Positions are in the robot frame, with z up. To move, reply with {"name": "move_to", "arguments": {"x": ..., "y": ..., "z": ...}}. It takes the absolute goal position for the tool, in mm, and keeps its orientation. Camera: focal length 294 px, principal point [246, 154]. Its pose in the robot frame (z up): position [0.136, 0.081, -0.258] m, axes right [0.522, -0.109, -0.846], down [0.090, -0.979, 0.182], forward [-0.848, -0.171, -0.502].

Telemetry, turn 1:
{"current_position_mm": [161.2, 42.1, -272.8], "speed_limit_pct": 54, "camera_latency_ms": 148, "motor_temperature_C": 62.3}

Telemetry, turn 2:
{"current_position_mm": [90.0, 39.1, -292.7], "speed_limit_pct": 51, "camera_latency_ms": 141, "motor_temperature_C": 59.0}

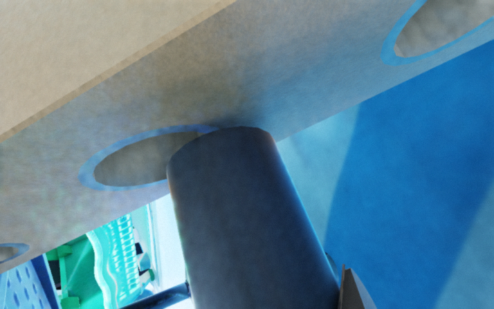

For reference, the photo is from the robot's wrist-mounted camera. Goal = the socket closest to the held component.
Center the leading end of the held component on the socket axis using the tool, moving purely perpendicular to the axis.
{"name": "move_to", "arguments": {"x": 84.6, "y": 35.9, "z": -279.9}}

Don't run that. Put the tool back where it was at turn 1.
{"name": "move_to", "arguments": {"x": 161.2, "y": 42.1, "z": -272.8}}

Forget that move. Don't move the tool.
{"name": "move_to", "arguments": {"x": 90.0, "y": 39.1, "z": -292.7}}
